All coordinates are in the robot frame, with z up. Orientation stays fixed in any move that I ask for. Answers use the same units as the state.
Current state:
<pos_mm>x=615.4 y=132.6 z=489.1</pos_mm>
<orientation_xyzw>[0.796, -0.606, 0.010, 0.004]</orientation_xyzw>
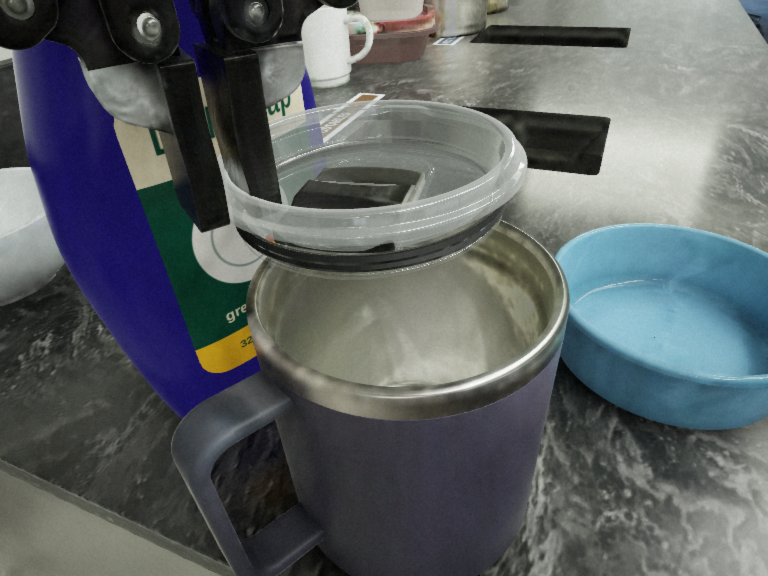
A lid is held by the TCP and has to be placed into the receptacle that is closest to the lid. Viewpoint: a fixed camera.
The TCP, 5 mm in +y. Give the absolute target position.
x=615.4 y=137.6 z=489.1

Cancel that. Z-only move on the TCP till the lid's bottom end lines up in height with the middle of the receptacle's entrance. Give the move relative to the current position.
x=0.0 y=0.0 z=-12.3
